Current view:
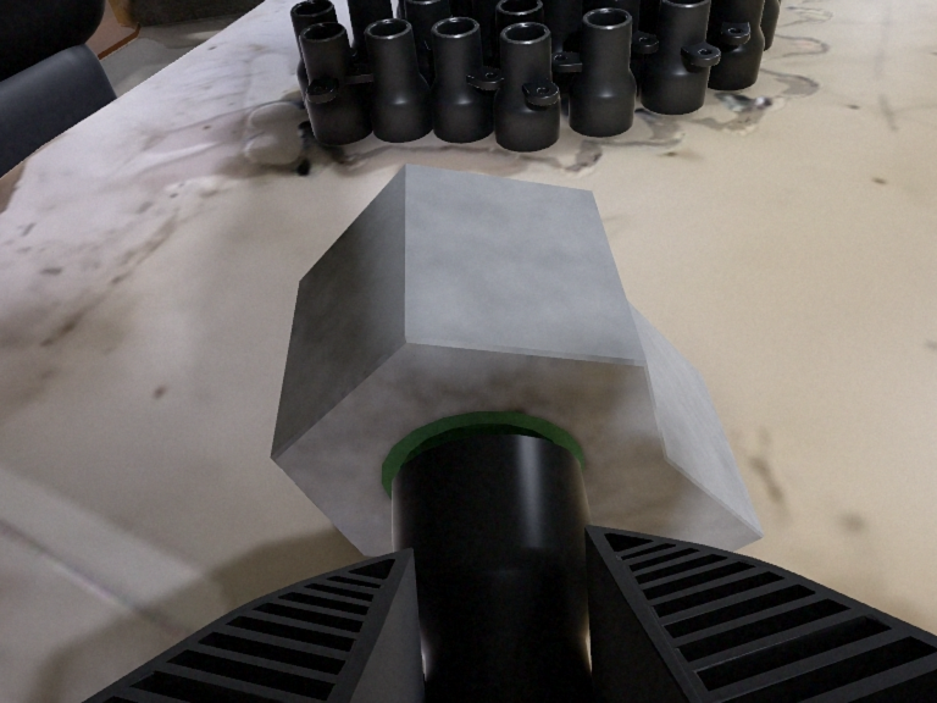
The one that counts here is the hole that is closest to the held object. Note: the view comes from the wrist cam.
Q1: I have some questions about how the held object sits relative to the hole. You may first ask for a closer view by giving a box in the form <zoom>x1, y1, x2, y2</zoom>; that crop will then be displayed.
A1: <zoom>230, 153, 780, 703</zoom>
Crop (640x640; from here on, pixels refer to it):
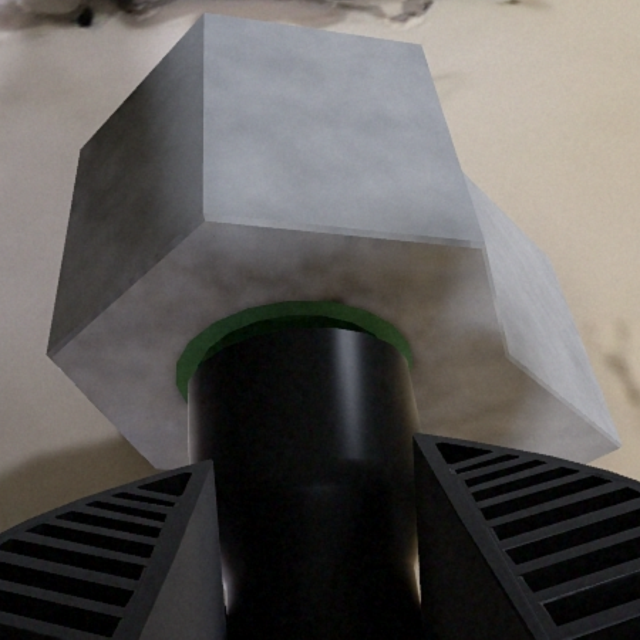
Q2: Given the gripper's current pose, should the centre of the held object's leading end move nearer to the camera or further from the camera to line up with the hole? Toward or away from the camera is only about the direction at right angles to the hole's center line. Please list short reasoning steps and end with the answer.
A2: Leading end at (298, 386), hole at (294, 375)
Gap along the axis ≈ 10.4 mm
Pushed straight in, it lands at (292, 317)
Its miss has a component of 57.9 px nearer to the camera
Scale that way ≈ 4.41 px/mm
Offset = 57.9 / 4.41 = 13.1 mm
Answer: Further
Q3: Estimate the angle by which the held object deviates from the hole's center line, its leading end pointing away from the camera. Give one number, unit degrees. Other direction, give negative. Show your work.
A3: If it were straight, the held object would be seen about 57° from end-on
It's seen about 63° from end-on
Its back end leans 63 - 57 = 6° further from the camera, so its leading end points nearer to the camera
Answer: -6
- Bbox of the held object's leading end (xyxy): [187, 327, 409, 434]
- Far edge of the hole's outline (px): (298, 425)
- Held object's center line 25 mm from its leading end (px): (323, 612)
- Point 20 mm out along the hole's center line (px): (306, 513)
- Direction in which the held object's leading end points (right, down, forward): [-0.08, -0.78, 0.62]
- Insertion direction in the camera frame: [-0.06, -0.72, 0.69]
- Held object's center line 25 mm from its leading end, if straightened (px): (318, 605)
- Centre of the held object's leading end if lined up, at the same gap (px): (300, 442)
